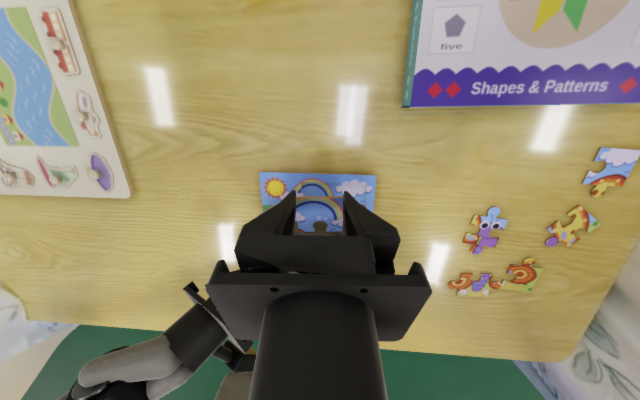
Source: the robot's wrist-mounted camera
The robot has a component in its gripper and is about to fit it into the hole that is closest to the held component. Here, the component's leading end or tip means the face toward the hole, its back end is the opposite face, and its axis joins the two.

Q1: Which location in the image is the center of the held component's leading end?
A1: (320, 230)
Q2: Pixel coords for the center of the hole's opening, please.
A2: (308, 234)
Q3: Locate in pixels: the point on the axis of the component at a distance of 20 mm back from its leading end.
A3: (320, 216)
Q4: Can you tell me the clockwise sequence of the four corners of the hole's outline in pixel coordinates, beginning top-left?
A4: (271, 230), (346, 235), (346, 238), (270, 233)
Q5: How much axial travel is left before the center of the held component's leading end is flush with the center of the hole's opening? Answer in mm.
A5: 2.2 mm
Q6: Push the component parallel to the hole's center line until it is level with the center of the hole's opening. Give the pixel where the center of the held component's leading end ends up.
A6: (320, 232)
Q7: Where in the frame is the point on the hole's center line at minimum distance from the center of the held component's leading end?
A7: (308, 232)
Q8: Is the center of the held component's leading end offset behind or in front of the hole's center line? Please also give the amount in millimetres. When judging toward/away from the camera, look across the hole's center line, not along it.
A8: 1.9 mm behind
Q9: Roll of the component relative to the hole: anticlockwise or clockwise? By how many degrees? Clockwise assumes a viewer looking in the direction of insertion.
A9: 6° anticlockwise
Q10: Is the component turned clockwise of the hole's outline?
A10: No.
